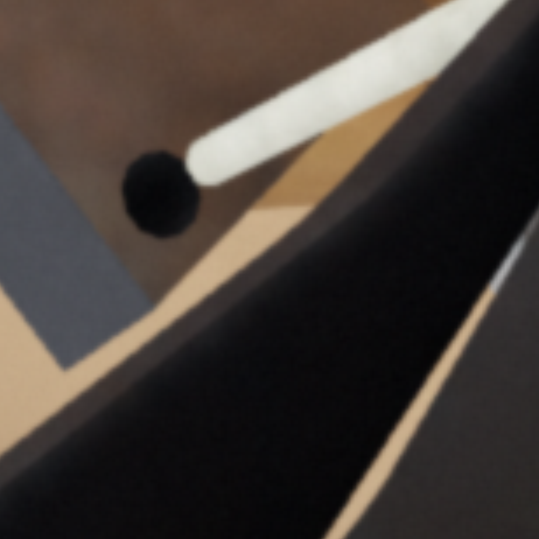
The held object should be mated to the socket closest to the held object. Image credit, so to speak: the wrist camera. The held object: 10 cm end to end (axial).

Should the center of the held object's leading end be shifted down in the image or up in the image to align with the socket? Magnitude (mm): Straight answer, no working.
up, 0.3 mm
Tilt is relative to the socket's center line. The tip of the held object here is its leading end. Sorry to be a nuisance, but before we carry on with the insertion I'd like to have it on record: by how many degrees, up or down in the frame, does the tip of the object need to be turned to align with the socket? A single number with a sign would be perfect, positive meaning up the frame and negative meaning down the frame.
-5.8°
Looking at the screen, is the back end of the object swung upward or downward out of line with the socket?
downward
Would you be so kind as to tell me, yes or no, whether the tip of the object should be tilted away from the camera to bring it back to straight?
No
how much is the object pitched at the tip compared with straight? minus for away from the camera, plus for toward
-3.4°
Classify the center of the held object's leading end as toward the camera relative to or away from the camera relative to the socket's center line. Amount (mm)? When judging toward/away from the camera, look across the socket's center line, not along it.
away, 0.2 mm
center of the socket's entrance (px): [161, 193]
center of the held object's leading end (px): [207, 161]
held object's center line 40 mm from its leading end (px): [441, 38]
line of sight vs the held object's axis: 31.9 degrees
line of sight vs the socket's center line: 32.7 degrees
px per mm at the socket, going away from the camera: 8.5
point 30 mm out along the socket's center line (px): [307, 77]
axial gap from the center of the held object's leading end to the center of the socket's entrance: 9.5 mm
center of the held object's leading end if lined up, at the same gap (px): [204, 160]
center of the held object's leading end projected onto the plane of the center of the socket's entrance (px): [164, 195]
